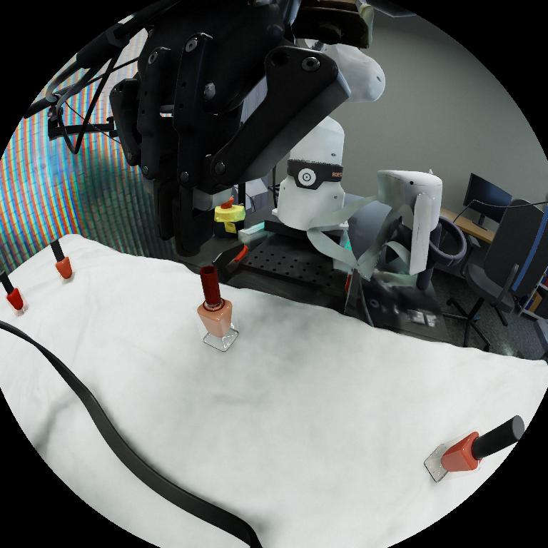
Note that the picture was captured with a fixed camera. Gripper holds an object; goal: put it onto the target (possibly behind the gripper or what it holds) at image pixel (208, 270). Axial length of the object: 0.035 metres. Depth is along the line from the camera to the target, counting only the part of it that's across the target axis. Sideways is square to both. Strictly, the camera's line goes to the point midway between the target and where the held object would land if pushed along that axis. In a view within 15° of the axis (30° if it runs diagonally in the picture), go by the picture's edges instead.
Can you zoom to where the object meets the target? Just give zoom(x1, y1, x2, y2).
zoom(150, 220, 250, 320)
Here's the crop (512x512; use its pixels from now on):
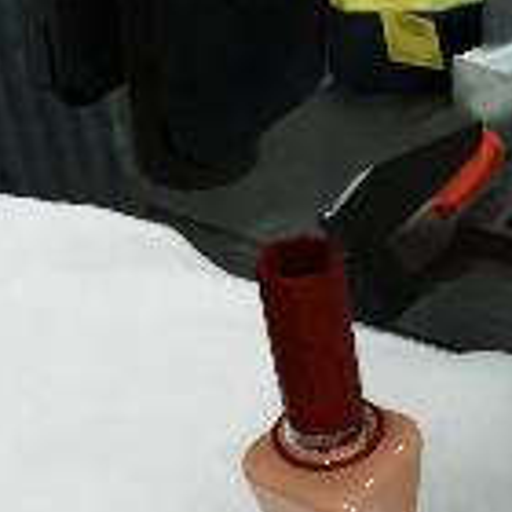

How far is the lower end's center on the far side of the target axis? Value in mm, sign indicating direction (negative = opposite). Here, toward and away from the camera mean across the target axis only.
-0.6

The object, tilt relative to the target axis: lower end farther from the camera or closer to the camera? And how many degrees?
farther, 10.3°

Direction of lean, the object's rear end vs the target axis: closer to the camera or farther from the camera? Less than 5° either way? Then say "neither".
closer

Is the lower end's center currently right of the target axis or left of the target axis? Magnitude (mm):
left, 10.8 mm

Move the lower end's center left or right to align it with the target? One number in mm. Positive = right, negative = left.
10.8

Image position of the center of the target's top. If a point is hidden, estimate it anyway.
[298, 259]

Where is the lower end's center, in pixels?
[198, 150]

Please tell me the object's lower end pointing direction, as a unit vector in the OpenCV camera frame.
[-0.20, 0.72, 0.66]

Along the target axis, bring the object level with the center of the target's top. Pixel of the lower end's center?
[222, 276]

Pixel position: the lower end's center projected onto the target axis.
[280, 133]
